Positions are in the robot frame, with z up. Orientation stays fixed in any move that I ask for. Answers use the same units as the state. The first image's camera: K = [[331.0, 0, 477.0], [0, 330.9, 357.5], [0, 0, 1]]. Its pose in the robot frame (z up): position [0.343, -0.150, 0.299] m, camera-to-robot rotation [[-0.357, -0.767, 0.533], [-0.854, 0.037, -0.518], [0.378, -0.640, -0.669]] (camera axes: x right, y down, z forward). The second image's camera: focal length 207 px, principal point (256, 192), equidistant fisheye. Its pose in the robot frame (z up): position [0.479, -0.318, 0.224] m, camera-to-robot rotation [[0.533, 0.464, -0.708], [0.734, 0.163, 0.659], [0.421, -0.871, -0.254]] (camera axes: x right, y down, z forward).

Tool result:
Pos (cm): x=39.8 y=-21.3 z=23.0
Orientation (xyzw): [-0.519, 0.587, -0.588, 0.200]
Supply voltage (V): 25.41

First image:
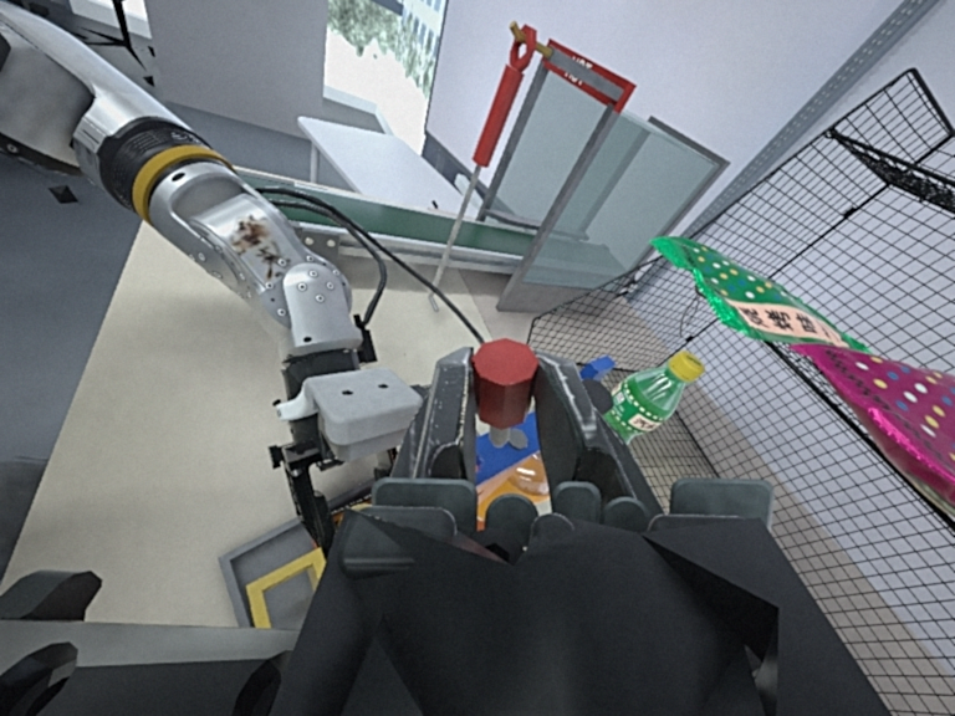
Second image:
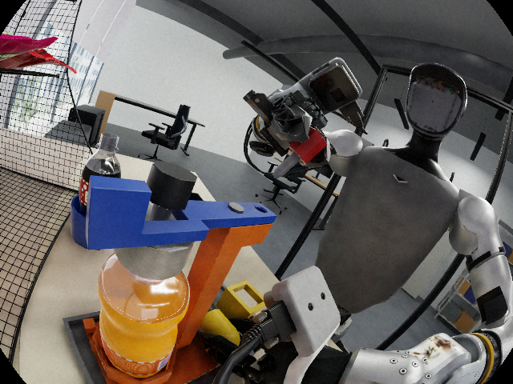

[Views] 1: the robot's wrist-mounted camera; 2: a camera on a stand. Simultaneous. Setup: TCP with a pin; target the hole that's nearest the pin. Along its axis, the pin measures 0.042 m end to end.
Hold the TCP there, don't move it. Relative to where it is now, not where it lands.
x=0.0 y=0.0 z=0.0
